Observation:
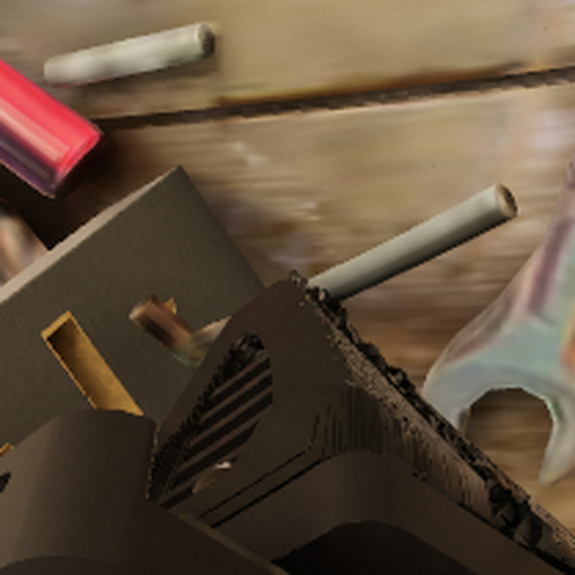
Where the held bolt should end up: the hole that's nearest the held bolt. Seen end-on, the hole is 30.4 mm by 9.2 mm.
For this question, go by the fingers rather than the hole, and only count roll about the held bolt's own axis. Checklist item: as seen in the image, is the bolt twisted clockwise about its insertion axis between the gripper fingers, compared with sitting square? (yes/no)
Yes

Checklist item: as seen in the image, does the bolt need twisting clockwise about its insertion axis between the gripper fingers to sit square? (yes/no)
No

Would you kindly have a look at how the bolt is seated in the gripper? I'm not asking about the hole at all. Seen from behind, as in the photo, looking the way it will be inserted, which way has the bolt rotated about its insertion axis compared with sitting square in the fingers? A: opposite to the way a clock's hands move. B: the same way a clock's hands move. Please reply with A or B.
B

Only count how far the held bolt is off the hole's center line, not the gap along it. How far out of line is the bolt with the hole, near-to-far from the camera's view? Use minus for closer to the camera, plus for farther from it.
+7.3 mm

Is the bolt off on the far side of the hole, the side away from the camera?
Yes

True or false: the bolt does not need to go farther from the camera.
True

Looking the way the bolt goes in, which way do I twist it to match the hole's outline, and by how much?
Clockwise, 15°

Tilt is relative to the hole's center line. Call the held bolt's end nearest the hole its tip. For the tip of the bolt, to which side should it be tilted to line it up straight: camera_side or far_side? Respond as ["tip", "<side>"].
["tip", "camera_side"]

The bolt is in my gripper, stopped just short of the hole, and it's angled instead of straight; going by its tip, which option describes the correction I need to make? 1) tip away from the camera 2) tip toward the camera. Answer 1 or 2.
2

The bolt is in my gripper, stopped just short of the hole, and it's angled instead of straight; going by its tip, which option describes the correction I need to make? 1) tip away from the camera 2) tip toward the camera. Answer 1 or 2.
2
